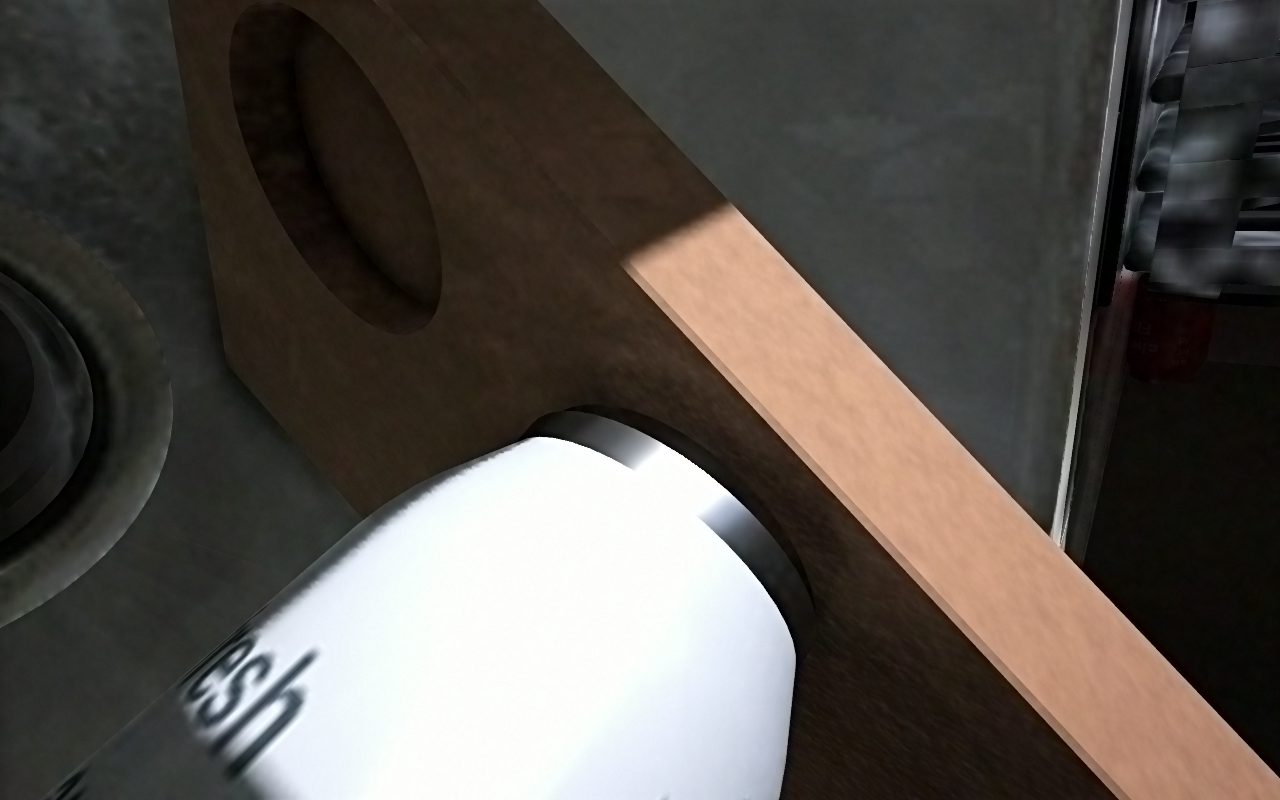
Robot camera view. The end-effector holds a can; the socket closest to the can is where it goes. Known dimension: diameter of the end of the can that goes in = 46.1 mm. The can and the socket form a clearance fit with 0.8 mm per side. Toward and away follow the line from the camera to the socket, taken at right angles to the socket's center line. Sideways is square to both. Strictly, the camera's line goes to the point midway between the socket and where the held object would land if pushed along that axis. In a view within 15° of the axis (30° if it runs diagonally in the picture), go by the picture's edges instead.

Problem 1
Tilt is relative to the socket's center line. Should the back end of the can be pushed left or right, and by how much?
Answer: Left, 4°
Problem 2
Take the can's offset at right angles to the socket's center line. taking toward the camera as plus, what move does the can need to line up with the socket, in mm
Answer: -11 mm
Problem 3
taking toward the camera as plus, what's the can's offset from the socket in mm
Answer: +11 mm
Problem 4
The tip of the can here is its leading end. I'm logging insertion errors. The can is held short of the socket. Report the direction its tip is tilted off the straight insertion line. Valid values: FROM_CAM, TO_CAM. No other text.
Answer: TO_CAM
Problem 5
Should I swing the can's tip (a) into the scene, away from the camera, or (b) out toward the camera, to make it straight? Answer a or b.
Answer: a
